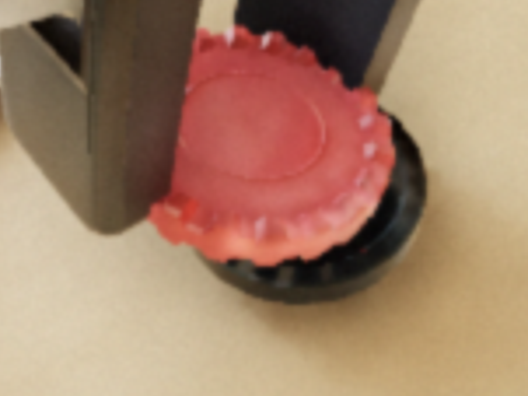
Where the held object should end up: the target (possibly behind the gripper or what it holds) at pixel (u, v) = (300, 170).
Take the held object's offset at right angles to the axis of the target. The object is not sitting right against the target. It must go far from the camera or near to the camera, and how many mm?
Far from the camera, by 2 mm.
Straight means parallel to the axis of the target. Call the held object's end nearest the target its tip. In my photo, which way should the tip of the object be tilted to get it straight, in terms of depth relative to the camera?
Away from the camera
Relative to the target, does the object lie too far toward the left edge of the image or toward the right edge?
It lies too far toward the left edge.
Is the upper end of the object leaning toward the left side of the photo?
No
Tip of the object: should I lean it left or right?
Right.
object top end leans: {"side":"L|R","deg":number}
{"side":"R","deg":13}
